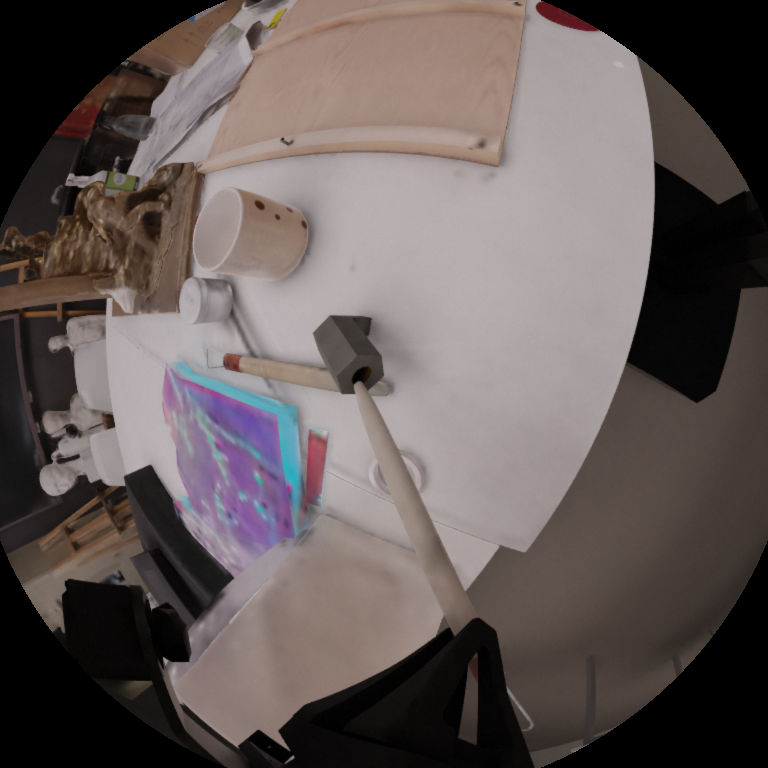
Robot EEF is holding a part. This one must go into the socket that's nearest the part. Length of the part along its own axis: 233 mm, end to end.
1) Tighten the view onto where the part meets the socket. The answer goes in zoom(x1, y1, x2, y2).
zoom(320, 340, 430, 450)
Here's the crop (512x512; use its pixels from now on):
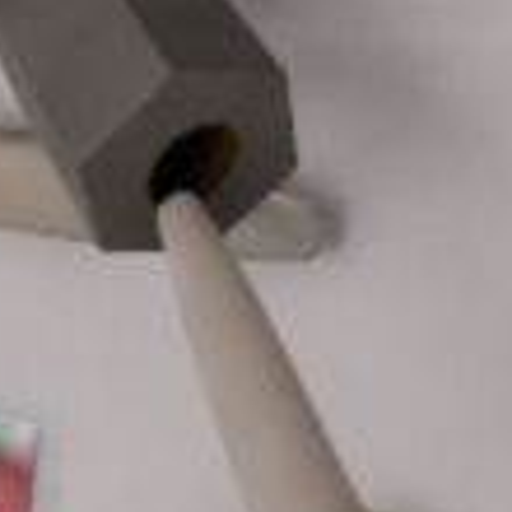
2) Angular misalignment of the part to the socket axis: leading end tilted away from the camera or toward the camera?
away
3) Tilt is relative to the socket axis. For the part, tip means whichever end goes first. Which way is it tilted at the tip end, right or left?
right
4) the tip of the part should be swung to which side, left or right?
left
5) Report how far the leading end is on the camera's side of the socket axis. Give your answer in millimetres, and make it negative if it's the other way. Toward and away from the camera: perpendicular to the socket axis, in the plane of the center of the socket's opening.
-3.5
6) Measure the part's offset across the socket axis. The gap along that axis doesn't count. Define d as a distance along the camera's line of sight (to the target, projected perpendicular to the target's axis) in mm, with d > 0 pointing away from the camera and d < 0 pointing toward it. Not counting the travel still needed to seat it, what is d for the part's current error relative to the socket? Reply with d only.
3.5
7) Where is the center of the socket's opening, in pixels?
(193, 167)
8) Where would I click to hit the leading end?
(175, 204)
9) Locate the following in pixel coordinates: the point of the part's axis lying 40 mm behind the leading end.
(262, 411)
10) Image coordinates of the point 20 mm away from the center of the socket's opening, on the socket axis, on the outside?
(252, 257)
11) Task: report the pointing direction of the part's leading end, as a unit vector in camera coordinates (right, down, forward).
[-0.34, -0.68, 0.65]
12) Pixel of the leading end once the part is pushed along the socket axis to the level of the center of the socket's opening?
(172, 199)
